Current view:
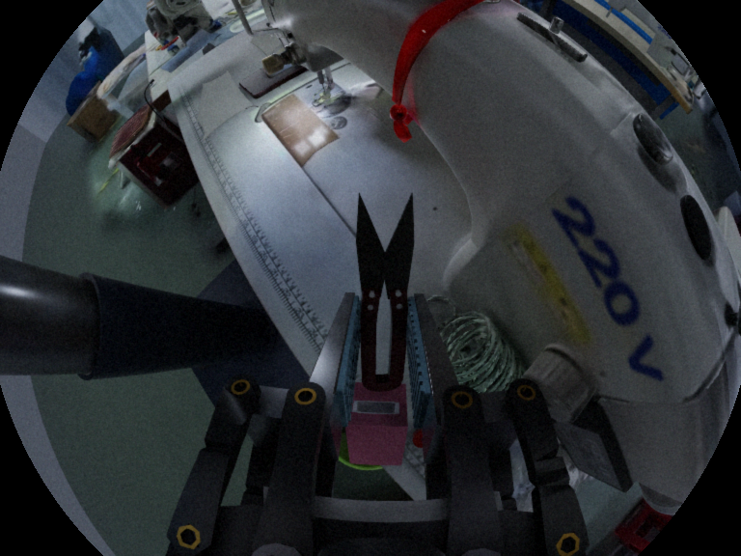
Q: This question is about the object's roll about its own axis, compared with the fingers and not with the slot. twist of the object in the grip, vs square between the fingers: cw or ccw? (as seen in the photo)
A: ccw

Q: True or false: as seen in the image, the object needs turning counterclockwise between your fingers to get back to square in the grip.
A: False

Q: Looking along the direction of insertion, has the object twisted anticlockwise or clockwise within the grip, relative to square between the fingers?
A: anticlockwise

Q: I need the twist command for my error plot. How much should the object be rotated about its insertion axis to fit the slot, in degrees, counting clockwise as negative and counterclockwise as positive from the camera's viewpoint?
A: -7°

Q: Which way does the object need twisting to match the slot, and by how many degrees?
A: Clockwise, 7°

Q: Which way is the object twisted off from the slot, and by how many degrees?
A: Counterclockwise, 7°

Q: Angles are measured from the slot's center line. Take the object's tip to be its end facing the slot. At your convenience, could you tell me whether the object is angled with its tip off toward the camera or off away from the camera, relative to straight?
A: Away

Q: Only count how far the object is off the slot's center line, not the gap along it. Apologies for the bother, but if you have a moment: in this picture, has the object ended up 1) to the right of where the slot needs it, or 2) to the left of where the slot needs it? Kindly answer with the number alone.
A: 1
